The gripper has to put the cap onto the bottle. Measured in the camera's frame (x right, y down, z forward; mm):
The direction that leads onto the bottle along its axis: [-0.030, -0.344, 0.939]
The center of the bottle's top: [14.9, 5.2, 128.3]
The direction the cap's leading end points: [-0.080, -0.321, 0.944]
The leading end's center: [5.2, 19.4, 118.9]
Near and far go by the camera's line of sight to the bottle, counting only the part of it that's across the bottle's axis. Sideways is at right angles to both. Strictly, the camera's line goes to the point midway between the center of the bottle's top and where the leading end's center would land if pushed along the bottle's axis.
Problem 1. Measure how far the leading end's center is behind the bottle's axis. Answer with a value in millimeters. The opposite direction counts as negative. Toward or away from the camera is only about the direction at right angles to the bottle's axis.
7.4
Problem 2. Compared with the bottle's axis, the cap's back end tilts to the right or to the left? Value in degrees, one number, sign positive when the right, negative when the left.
3
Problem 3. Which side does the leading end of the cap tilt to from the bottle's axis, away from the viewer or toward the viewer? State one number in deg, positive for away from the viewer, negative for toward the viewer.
1
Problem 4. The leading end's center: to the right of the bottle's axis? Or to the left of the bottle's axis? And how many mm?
Left, 12.2 mm
